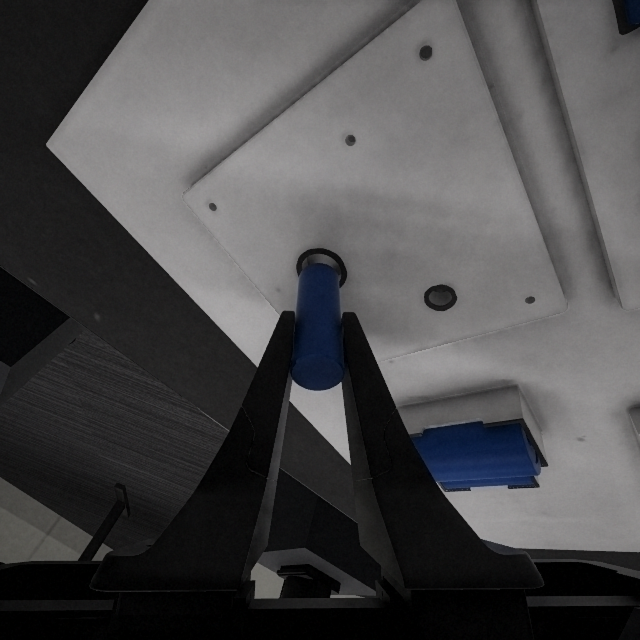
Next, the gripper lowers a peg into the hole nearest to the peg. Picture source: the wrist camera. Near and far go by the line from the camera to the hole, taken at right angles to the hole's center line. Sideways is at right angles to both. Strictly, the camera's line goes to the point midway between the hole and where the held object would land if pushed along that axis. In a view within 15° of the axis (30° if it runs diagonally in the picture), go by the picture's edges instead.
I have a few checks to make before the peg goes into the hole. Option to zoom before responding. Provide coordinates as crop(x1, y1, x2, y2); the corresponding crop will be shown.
crop(200, 200, 410, 410)
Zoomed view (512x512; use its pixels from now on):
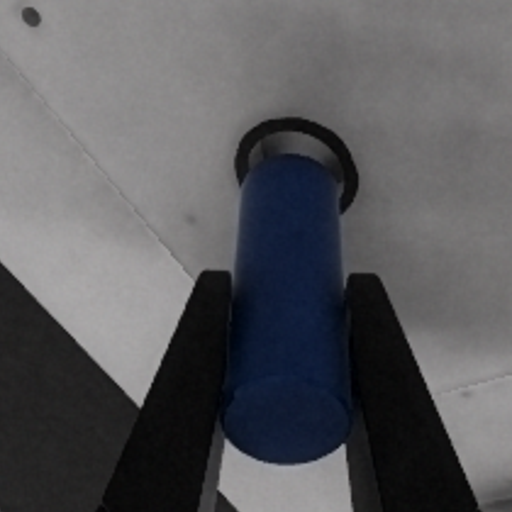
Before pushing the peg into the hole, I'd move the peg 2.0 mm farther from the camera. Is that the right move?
No. Swing the peg's rear end 13° left and 6° farther from the camera, pivoting on its leading end. Then make that move, and slide it straight in.
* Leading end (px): [289, 194]
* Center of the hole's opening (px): [295, 175]
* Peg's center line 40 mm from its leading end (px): [288, 368]
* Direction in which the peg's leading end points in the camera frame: [0.00, -0.64, 0.77]
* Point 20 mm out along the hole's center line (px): [263, 244]
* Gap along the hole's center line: 8.3 mm
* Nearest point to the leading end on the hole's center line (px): [282, 202]
